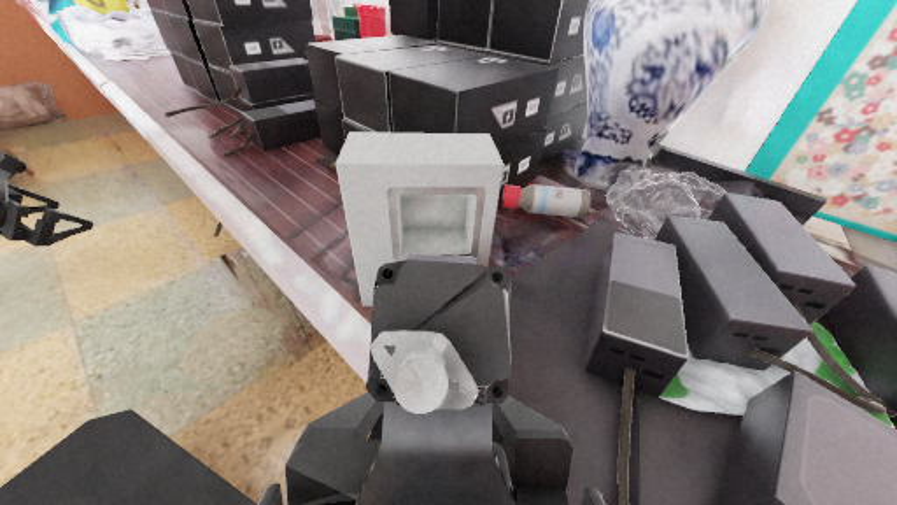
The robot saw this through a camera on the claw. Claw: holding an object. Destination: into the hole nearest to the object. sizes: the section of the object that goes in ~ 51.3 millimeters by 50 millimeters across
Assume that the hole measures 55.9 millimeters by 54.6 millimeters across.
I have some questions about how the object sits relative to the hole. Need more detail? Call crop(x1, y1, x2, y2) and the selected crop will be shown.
crop(330, 120, 540, 330)
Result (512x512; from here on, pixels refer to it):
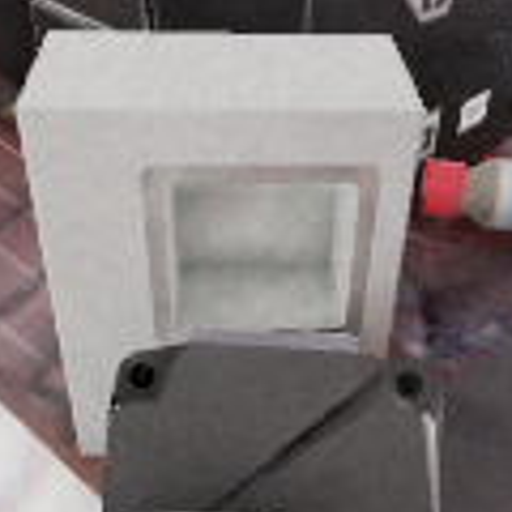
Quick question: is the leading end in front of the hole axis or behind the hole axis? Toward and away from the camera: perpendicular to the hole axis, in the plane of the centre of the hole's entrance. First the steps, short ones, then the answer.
Leading end at [267, 381], hole at [260, 261]
Gap along the axis ≈ 15.0 mm
Pushed straight in, it lands at [265, 350]
Its miss has a component of 88.7 px away from the viewer
Scale that way ≈ 2.45 px/mm
Offset = 88.7 / 2.45 = 36.2 mm
Final answer: Behind
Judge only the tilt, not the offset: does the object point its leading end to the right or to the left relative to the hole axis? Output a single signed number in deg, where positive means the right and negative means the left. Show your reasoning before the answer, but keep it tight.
Leading end at [267, 381]
10 mm back along its center line: [267, 406]
If it were straight, that would be at [269, 404]
The difference has a component of 2.5 px to the left
At about 3.24 px/mm, that's 2.5 / 3.24 = 0.8 mm
Its rear end leans asin(0.8 / 10) = 5° that way, so its leading end points to the right
Final answer: 5
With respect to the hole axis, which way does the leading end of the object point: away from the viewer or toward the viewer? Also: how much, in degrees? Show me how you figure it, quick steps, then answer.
Leading end at [267, 381]
10 mm back along its center line: [267, 406]
If it were straight, that would be at [269, 404]
The difference has a component of 1.9 px away from the viewer
At about 2.27 px/mm, that's 1.9 / 2.27 = 0.8 mm
Its rear end leans asin(0.8 / 10) = 5° that way, so its leading end points toward the viewer
Final answer: 5° toward
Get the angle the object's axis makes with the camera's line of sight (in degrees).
49
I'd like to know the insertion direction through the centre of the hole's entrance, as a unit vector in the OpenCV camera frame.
[-0.07, -0.64, 0.76]
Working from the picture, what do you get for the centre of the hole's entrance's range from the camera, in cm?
24.4 cm
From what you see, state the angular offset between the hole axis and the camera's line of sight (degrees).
36
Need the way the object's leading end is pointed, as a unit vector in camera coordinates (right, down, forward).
[0.00, -0.71, 0.71]
